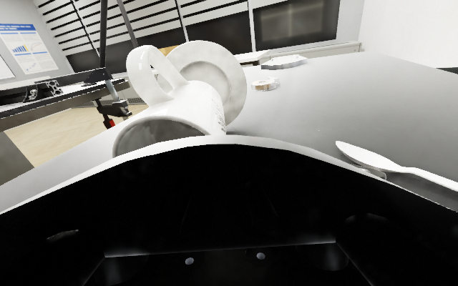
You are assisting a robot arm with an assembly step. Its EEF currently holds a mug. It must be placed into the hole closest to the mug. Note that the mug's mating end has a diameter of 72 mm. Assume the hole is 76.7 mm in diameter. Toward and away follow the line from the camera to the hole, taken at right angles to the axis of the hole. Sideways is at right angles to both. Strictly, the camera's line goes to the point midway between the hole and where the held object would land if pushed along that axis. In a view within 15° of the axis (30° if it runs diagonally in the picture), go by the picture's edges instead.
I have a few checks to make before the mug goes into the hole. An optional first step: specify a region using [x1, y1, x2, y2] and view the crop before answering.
[140, 30, 270, 160]
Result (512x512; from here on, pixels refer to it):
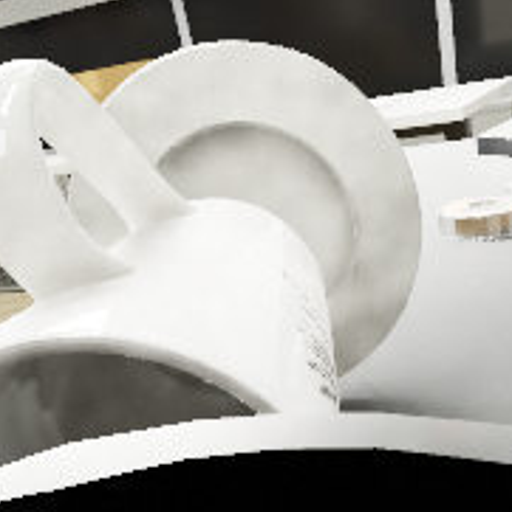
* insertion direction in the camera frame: [-0.03, -0.48, 0.88]
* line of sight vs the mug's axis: 23°
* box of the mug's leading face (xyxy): [123, 198, 325, 390]
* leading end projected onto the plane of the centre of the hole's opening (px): (229, 290)
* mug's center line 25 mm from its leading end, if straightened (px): (215, 325)
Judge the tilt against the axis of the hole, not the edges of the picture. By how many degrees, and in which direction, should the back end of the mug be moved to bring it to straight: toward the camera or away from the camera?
4°, toward the camera
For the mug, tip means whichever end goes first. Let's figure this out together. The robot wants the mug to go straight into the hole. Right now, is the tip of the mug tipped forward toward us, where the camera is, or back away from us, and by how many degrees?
Forward toward us, 4 degrees.
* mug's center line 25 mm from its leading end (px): (212, 330)
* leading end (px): (225, 301)
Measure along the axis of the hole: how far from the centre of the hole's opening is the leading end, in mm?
Unclear from nearly end-on: roughly 0 to 18 mm. A look from the side would help.
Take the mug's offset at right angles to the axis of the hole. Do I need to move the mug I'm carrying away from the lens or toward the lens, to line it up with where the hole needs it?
I need to move it toward the lens.
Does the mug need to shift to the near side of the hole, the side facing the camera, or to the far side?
near
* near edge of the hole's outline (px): (291, 133)
